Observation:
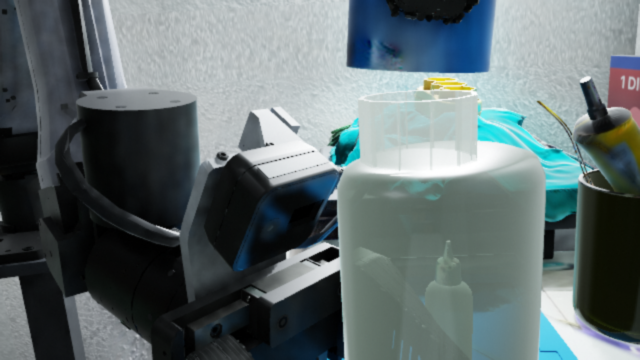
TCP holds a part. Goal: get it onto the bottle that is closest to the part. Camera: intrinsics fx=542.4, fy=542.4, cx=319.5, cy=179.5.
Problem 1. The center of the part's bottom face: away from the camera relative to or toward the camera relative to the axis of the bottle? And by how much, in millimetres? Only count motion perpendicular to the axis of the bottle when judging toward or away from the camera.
Unclear from this view: probably between 4.0 mm toward and 8.0 mm away. I'd look again from closer, or from another side.
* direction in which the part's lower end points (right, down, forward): [-0.03, 0.97, 0.25]
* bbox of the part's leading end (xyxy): [346, 64, 489, 73]
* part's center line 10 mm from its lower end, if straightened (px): (415, 30)

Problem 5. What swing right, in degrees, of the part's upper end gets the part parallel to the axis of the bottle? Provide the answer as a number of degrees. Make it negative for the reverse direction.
-5

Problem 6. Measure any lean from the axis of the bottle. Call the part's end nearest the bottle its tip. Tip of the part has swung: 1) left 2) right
1
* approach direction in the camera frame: [0.06, 0.97, 0.24]
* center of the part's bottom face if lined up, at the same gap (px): (416, 68)
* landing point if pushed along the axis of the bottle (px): (416, 95)
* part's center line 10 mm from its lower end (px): (418, 30)
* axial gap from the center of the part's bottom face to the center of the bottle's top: 7.3 mm
